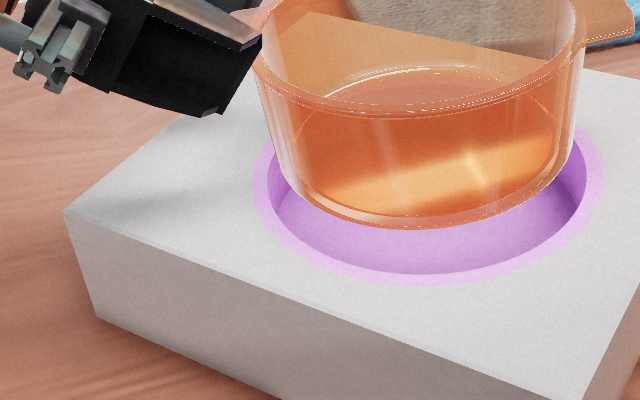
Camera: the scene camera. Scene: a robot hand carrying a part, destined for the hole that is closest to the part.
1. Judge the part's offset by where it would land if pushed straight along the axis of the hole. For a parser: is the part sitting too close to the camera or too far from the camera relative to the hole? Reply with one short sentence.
It is too far from the camera.

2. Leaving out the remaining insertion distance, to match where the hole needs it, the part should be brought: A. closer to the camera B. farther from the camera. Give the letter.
A

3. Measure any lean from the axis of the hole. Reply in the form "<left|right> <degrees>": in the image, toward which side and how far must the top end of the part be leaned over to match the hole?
right 2
